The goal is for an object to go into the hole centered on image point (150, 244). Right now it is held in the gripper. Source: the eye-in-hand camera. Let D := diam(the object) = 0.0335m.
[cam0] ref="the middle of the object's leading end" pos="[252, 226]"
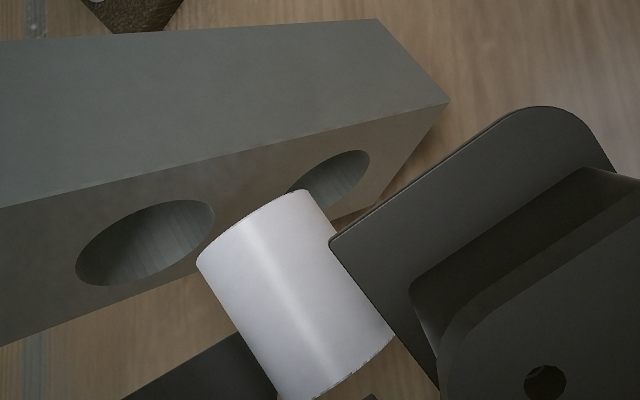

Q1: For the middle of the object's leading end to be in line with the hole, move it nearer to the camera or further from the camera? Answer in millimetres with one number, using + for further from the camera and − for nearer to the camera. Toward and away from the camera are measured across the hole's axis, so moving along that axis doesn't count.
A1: 12

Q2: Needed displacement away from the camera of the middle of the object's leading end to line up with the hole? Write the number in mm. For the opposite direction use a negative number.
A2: 12

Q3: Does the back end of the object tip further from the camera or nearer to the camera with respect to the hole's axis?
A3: Further

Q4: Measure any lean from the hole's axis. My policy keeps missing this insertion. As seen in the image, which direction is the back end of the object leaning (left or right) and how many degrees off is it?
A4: Right, 3.7 degrees

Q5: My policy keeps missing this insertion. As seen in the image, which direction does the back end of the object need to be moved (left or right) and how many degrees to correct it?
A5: Left, 3.7 degrees

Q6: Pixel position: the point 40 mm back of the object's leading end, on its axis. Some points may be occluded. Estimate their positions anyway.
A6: [342, 360]

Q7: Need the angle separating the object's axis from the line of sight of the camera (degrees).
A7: 80.3 deg

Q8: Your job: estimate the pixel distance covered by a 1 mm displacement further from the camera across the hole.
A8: 1.7

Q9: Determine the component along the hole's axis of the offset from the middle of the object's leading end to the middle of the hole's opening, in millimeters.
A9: 15 mm

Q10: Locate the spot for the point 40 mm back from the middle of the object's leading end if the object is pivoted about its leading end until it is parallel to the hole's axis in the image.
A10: [338, 366]

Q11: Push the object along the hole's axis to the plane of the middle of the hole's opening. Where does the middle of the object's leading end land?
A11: [225, 182]

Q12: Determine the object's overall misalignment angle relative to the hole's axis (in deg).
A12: 13.2 deg
